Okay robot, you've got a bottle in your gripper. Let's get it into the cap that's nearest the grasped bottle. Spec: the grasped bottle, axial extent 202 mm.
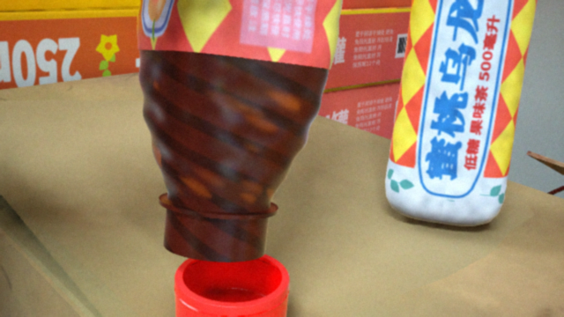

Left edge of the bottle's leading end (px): (163, 243)
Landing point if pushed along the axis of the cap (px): (213, 282)
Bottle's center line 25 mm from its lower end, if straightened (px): (216, 177)
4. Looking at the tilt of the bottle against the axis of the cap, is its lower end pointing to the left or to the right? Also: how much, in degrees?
4° left
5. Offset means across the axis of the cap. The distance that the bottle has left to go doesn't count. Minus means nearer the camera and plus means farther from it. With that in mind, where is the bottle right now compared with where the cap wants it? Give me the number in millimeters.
-5 mm
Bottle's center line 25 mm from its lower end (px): (221, 173)
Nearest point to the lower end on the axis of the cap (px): (233, 240)
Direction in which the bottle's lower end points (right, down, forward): [-0.10, 0.99, 0.11]
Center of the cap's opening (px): (232, 275)
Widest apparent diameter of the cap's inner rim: 98 px
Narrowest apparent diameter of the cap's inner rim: 50 px
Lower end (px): (214, 247)
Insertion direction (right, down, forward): [-0.06, 0.94, 0.33]
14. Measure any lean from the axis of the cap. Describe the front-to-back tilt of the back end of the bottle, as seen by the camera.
Leaning away from the camera
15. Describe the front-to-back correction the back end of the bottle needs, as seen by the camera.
Leaning toward the camera
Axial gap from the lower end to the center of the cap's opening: 13 mm
